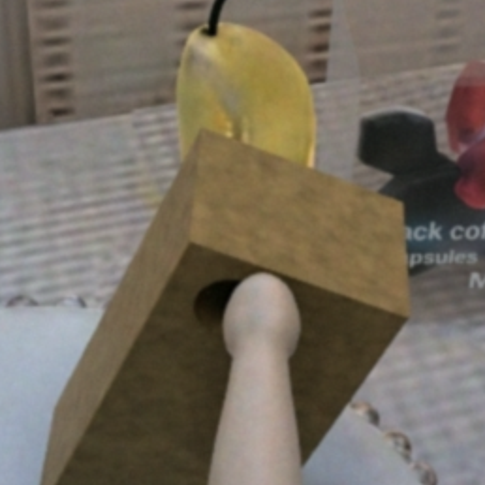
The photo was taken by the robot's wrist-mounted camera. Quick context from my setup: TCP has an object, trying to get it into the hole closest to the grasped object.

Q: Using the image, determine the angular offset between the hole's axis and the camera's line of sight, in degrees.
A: 44°
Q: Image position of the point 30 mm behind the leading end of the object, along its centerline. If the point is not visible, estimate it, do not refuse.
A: (258, 407)
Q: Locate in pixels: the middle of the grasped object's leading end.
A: (263, 283)
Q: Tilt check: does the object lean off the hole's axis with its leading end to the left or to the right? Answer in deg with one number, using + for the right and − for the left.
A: 0
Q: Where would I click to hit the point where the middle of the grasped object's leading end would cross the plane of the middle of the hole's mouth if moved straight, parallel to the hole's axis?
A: (263, 280)
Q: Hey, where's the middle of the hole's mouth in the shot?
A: (232, 308)
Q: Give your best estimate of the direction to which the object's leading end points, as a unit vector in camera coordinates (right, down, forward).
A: [-0.01, -0.64, 0.77]
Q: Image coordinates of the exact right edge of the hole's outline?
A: (270, 310)
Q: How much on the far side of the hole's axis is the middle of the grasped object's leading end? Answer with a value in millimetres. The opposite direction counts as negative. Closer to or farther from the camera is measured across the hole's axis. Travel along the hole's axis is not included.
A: -7.3
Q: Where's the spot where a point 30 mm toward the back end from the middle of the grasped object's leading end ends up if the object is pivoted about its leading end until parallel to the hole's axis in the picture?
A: (257, 406)
